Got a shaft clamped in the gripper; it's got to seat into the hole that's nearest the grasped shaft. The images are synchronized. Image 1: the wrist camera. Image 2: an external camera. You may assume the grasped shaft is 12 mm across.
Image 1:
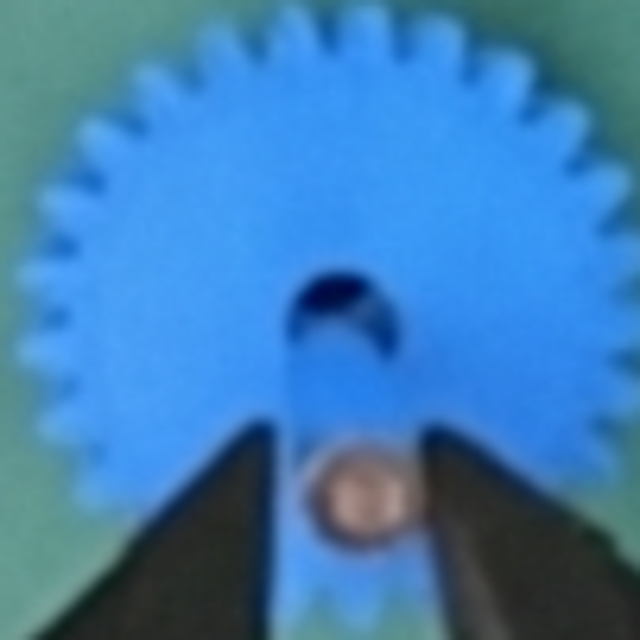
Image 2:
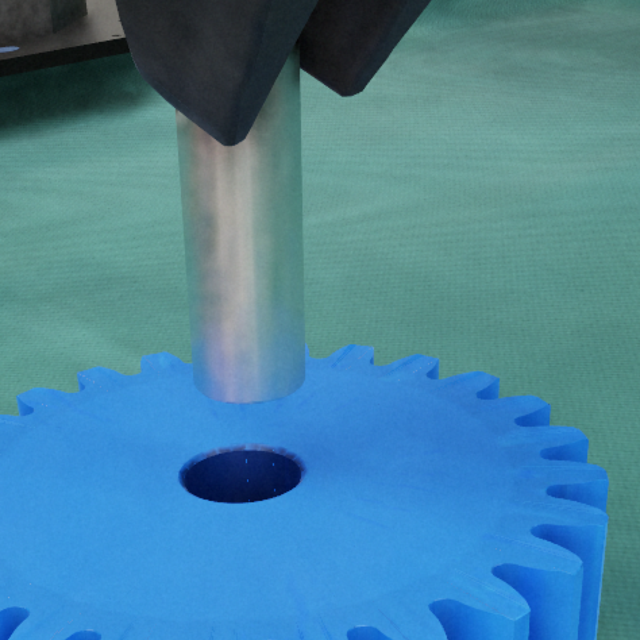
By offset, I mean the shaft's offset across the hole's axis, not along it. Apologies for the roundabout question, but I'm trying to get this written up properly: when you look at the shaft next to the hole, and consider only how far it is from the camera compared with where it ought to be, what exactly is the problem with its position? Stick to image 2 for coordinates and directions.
It's too close to the camera
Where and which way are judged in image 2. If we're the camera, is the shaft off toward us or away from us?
toward us
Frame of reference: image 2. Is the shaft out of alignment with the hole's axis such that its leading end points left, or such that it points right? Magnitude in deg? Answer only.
left, 1°
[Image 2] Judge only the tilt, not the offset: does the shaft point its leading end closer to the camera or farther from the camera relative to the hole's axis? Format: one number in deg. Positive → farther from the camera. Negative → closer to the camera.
+1
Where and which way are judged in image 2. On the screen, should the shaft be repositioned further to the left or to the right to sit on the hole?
It should be repositioned further to the left.
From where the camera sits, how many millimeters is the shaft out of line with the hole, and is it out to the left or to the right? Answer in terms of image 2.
1.5 mm, to the right
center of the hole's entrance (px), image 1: (343, 326)
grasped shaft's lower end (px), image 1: (333, 374)
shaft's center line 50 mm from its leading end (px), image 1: (365, 500)
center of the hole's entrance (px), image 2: (242, 472)
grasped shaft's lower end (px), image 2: (249, 382)
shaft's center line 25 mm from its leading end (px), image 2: (239, 146)
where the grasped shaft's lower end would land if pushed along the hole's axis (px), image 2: (256, 486)
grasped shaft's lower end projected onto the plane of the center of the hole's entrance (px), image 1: (328, 353)
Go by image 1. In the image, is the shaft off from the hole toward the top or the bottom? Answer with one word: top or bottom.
bottom
